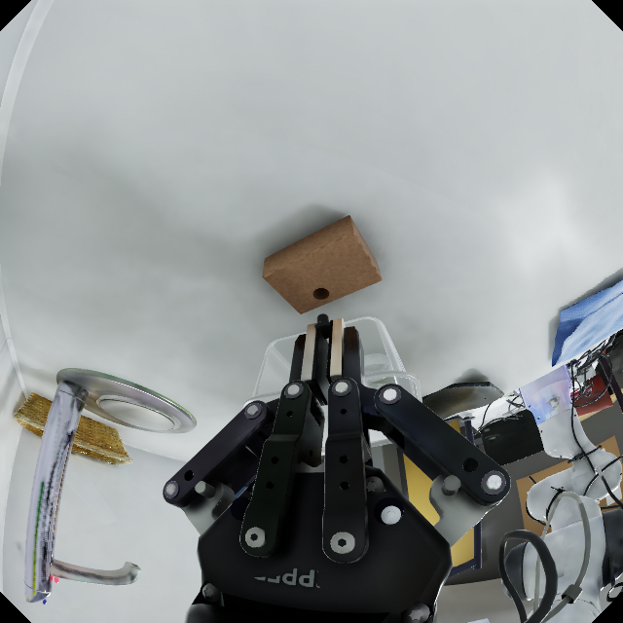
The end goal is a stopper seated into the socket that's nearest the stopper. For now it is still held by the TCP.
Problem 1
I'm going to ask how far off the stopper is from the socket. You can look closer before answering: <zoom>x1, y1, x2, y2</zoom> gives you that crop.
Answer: <zoom>290, 260, 390, 360</zoom>
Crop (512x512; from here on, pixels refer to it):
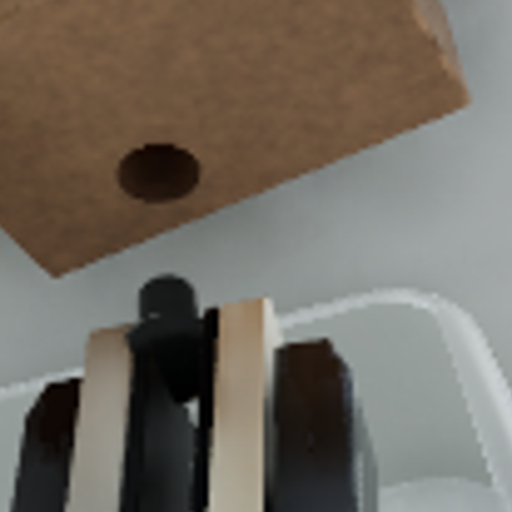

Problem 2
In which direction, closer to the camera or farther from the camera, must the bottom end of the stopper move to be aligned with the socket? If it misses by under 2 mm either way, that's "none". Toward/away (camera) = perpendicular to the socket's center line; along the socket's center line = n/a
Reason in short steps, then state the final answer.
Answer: Leading end at (165, 292), socket at (158, 174)
Gap along the axis ≈ 11.8 mm
Pushed straight in, it lands at (159, 205)
Its miss has a component of 31.3 px farther from the camera
Scale that way ≈ 6.44 px/mm
Offset = 31.3 / 6.44 = 4.9 mm
Answer: Closer

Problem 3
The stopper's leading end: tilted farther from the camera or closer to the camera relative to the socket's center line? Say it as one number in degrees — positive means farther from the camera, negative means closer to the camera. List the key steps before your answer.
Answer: If it were straight, the stopper would be seen about 51° from end-on
It's seen about 44° from end-on
Its tail end leans 51 - 44 = 7° closer to the camera, so its leading end points farther from the camera
Answer: 7

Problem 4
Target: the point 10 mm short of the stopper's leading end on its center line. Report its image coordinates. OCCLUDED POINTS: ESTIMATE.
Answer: (173, 364)

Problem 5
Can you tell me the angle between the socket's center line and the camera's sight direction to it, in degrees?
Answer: 47°

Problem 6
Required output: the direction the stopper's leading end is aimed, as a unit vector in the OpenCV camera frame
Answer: [-0.05, -0.68, 0.74]

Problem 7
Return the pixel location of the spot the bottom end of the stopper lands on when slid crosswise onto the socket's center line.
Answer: (165, 261)
